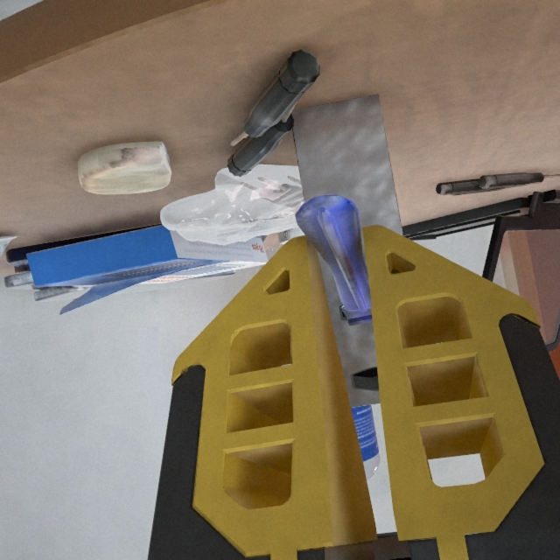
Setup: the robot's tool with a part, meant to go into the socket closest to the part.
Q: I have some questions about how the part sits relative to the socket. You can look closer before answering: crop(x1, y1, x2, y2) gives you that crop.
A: crop(340, 280, 460, 400)
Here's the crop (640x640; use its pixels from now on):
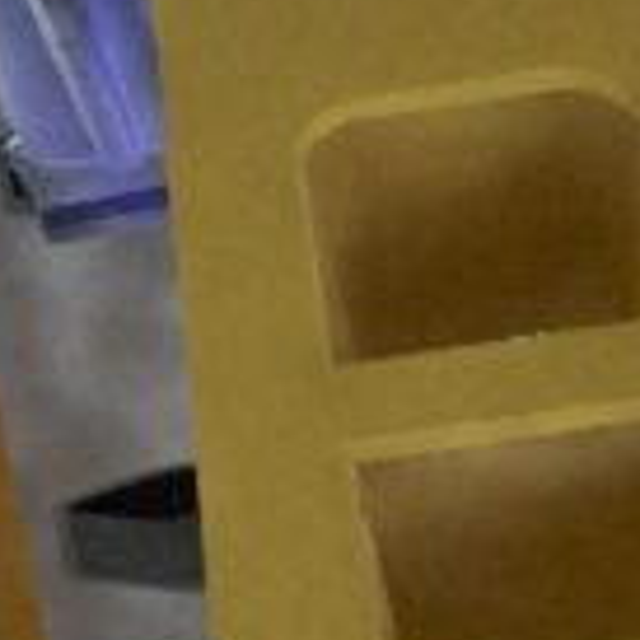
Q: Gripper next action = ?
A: Tilt the part's rear end 8 degrees to the right and 15 degrees toward the bottom of the picture, pivoting on its leading end. Shift the part 0.7 mm to the left and 1.9 mm toward the top of the picture. Then slide it straight in.
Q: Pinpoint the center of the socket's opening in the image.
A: (126, 161)
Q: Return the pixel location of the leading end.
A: (149, 200)
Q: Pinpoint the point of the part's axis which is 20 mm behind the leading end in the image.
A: (108, 100)
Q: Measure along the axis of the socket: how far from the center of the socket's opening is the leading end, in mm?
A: Unclear when looking along the axis: probably 5 to 26 mm. A side view would help.
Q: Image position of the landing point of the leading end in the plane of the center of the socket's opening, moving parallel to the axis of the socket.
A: (139, 194)
